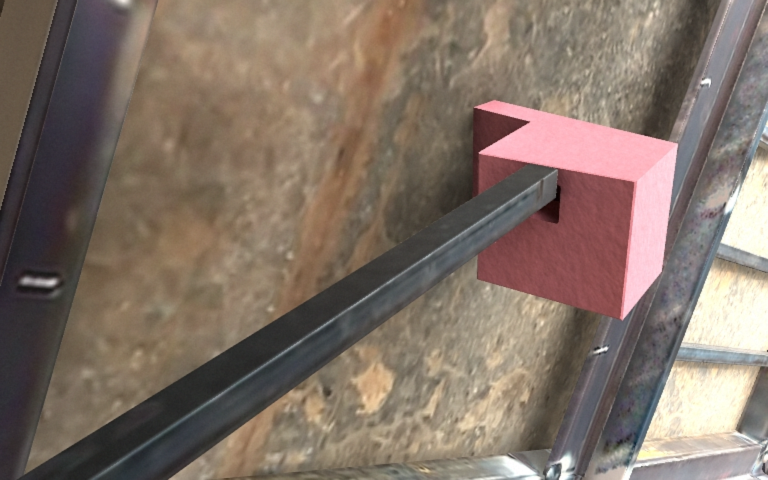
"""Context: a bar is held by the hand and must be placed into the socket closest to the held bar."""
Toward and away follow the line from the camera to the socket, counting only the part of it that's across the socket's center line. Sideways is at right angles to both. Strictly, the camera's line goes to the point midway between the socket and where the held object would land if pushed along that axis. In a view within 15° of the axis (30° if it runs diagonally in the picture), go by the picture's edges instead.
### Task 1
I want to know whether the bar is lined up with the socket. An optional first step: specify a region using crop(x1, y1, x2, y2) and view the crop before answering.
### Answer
crop(460, 100, 600, 240)
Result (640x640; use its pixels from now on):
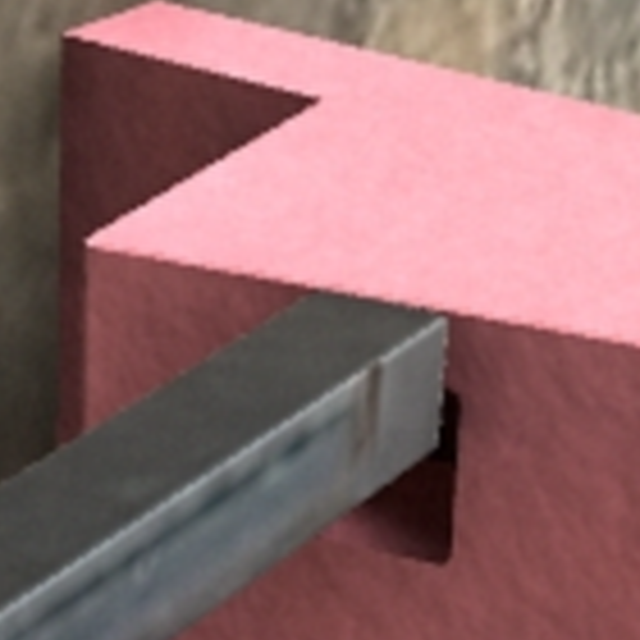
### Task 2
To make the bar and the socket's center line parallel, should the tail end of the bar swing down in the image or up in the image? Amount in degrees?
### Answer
1 deg down
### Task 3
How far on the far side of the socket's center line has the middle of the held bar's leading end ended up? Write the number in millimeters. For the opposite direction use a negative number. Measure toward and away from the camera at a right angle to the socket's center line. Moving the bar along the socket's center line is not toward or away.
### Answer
-6.9
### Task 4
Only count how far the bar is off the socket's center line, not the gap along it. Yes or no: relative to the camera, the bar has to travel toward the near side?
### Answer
No
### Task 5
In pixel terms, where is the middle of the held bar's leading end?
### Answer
(378, 367)
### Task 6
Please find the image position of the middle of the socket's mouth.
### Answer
(367, 462)
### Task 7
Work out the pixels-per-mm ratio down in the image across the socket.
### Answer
13.0
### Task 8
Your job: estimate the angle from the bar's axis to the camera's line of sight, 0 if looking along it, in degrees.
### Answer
31
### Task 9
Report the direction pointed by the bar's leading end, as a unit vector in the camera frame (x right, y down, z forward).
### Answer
[0.59, -0.35, 0.72]
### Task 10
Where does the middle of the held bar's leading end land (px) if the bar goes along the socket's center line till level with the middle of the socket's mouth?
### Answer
(388, 360)
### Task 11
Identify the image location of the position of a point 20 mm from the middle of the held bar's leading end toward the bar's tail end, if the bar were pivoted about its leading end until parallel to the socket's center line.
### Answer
(256, 455)
